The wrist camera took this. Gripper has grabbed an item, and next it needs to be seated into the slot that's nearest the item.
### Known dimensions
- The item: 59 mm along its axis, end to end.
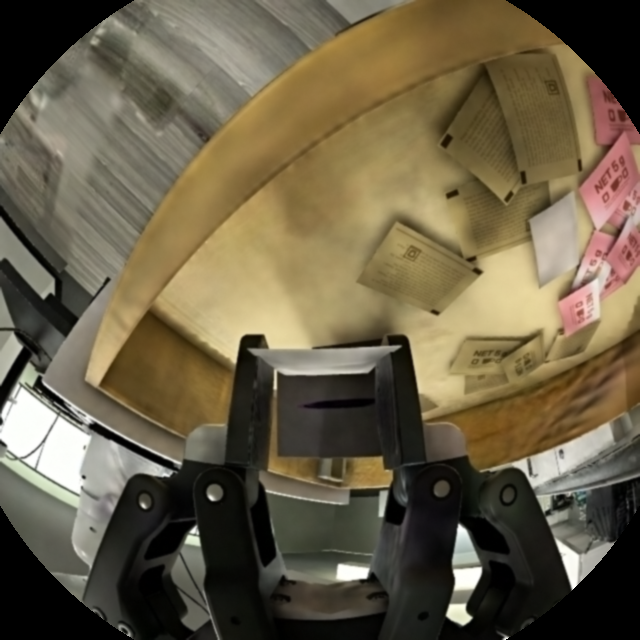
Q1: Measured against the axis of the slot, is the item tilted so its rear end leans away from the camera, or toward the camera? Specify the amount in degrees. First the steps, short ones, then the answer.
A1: Leading end at [327, 374]
50 mm back along its center line: [322, 355]
If it were straight, that would be at [275, 342]
The difference has a component of 44.4 px toward the camera
At about 3.19 px/mm, that's 44.4 / 3.19 = 13.9 mm
Its rear end leans asin(13.9 / 50) = 16° that way, so its leading end points away from the camera
Final answer: toward, 16 deg
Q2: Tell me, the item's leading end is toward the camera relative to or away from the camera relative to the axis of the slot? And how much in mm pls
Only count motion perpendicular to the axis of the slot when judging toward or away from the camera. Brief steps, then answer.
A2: Leading end at [327, 374], slot at [340, 403]
Gap along the axis ≈ 10.0 mm
Pushed straight in, it lands at [333, 377]
Its miss has a component of 17.7 px away from the camera
Scale that way ≈ 1.95 px/mm
Offset = 17.7 / 1.95 = 9.1 mm
Final answer: away, 9.1 mm
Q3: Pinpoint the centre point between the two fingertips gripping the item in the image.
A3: [324, 349]
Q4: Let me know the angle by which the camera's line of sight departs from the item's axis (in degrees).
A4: 6 deg
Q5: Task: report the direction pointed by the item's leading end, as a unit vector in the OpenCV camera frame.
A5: [0.05, 0.31, 0.95]
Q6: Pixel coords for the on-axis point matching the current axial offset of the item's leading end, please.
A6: [335, 402]
